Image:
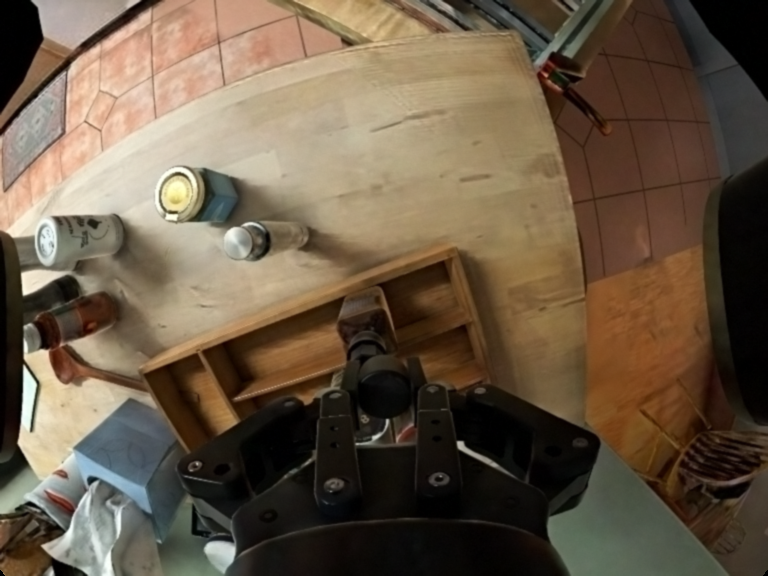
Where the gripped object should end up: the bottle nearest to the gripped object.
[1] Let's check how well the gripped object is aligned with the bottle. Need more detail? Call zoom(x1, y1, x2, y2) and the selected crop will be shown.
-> zoom(320, 320, 440, 440)
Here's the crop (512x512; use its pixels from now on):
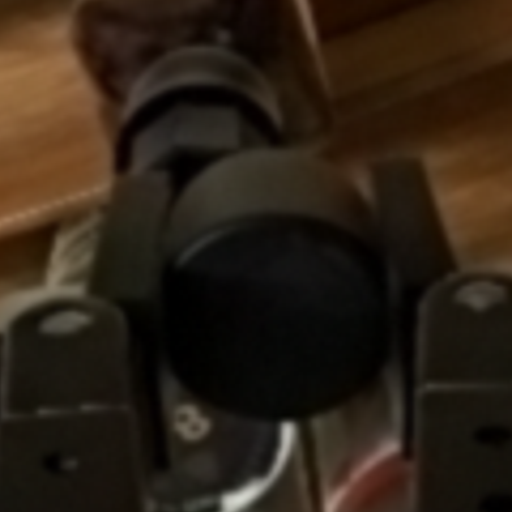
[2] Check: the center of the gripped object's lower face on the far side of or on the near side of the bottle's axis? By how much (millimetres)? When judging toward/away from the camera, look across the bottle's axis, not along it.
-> 3.8 mm to the near side
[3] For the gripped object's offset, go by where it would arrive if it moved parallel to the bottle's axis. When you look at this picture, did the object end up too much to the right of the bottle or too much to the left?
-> right
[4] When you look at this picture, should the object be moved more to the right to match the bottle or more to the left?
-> left
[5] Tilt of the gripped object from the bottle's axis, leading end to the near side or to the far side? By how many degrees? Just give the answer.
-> 0°
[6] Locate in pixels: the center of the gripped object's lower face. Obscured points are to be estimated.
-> (271, 244)
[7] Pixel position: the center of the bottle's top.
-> (201, 215)
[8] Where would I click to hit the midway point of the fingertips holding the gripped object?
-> (273, 236)
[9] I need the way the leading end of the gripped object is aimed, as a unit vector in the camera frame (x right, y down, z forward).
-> [-0.03, -0.18, 0.98]
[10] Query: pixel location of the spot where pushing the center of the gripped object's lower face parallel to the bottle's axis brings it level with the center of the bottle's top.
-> (266, 187)
